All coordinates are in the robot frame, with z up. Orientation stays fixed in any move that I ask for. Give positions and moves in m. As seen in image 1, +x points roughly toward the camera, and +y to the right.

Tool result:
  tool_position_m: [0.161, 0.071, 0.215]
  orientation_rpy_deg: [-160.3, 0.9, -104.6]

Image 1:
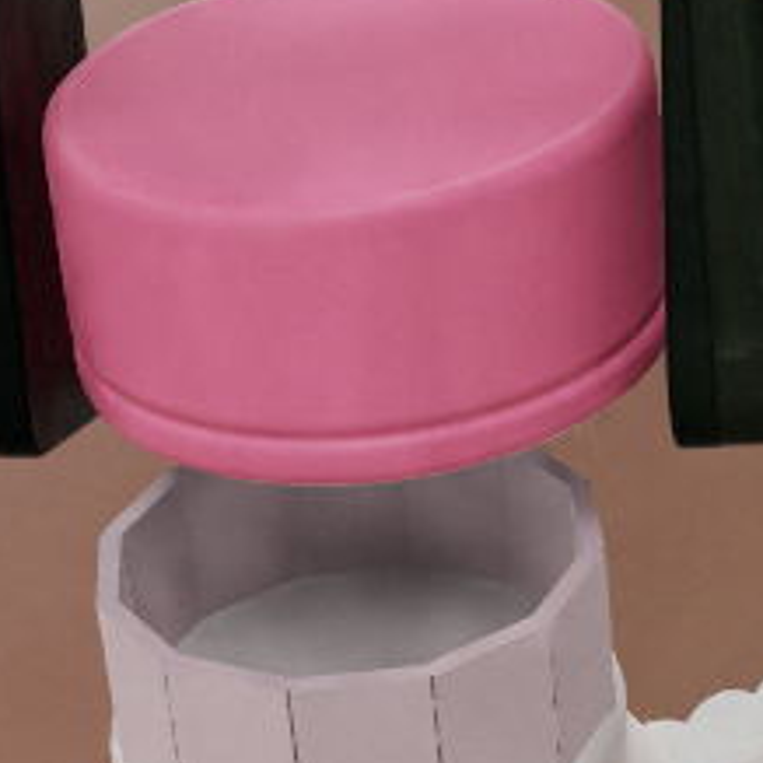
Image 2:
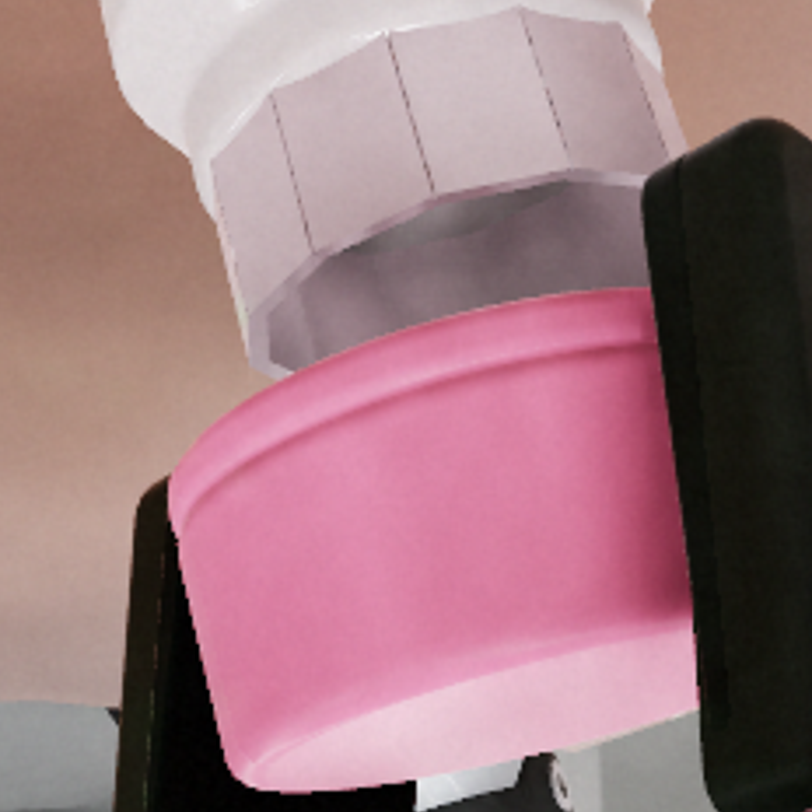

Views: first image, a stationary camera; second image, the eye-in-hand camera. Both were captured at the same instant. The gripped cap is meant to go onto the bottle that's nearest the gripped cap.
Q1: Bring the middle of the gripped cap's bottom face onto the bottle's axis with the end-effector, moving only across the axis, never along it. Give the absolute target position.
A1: [0.168, 0.067, 0.215]
